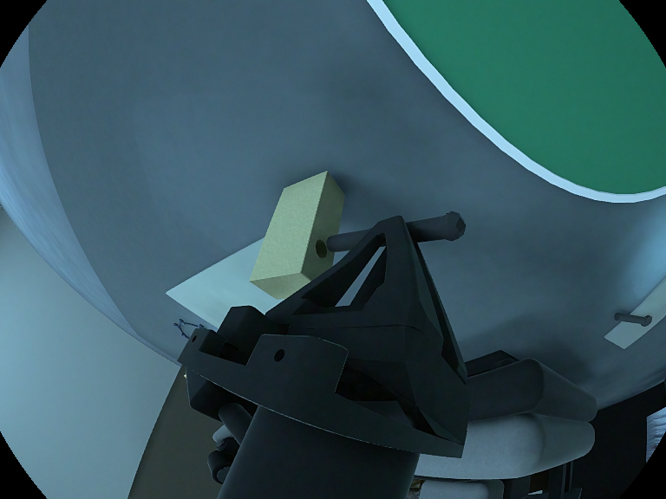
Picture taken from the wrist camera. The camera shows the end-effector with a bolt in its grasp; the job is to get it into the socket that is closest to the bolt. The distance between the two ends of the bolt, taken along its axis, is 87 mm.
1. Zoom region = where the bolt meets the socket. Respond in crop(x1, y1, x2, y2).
crop(290, 200, 390, 300)
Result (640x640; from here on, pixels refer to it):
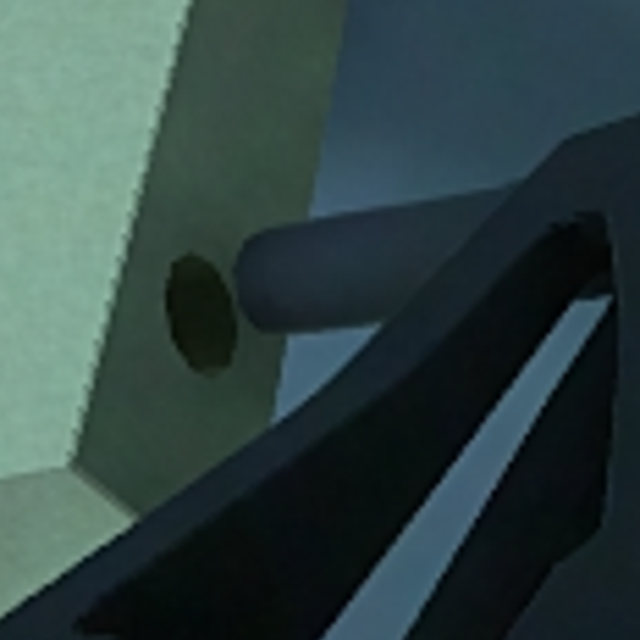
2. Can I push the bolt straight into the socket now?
No. Swing the bolt's tail end 3° up in the image and 17° away from the camera, pivoting on its leading end. Move the bolt 1.6 mm down in the image and 2.0 mm towards the camera. Then guide it straight in.
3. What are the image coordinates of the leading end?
(274, 282)
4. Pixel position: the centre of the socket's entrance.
(201, 315)
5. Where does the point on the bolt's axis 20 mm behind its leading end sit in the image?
(419, 259)
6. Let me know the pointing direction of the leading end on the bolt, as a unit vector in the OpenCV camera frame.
[-0.68, 0.09, 0.73]
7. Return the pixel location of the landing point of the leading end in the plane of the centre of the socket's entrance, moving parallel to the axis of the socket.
(208, 297)
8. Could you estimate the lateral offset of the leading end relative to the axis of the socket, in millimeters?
2.6 mm
